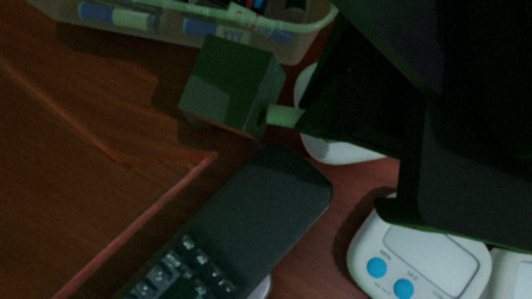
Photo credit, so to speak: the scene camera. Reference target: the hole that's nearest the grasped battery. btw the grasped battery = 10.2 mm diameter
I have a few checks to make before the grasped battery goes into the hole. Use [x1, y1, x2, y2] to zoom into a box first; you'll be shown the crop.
[220, 50, 330, 160]
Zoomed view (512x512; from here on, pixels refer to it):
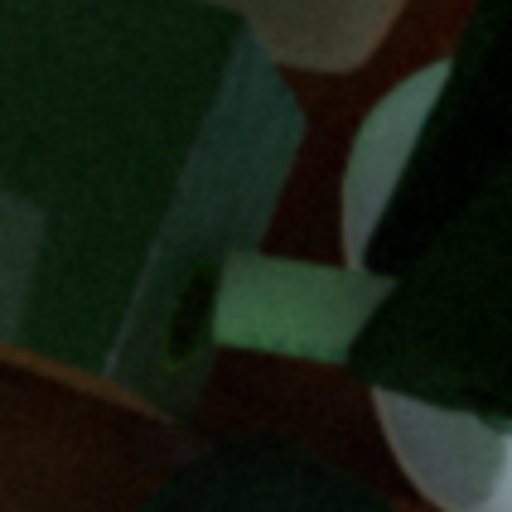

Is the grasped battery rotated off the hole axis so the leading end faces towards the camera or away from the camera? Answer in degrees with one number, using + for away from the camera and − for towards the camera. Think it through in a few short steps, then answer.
If it were straight, the grasped battery would be seen about 72° from end-on
It's seen about 86° from end-on
Its back end leans 86 - 72 = 14° away from the camera, so its leading end points towards the camera
So: -14

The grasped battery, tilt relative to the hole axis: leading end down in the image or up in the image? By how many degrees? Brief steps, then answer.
Leading end at (218, 295)
10 mm back along its center line: (307, 310)
If it were straight, that would be at (300, 324)
The difference has a component of 15.5 px up in the image
At about 9.12 px/mm, that's 15.5 / 9.12 = 1.7 mm
Its back end leans asin(1.7 / 10) = 10° that way, so its leading end points down in the image
So: 10 deg down

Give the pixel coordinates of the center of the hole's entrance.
(191, 316)

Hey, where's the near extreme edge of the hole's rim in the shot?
(175, 310)

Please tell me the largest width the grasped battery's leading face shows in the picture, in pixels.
92

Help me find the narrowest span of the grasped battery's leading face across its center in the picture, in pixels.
7

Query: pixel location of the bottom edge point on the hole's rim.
(174, 365)

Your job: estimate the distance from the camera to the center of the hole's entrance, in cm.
19.3 cm

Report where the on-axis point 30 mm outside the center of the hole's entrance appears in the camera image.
(443, 404)

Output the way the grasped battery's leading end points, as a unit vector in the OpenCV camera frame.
[-0.98, -0.17, 0.06]

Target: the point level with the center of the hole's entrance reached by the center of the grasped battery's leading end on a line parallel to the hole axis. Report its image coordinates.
(201, 289)
